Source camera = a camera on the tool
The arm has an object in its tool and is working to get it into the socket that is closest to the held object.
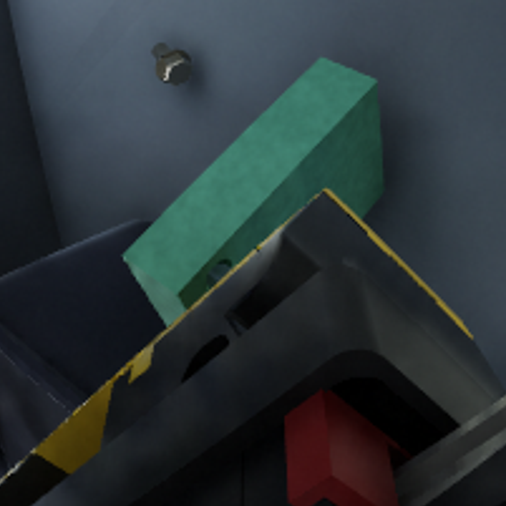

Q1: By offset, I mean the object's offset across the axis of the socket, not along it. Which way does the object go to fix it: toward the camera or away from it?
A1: Away from the camera, 1.8 mm.
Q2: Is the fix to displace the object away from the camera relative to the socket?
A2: Yes
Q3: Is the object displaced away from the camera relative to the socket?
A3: No
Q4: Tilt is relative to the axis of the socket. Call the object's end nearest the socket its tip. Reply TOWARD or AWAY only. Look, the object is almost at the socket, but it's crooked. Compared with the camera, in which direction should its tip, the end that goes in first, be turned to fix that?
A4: TOWARD
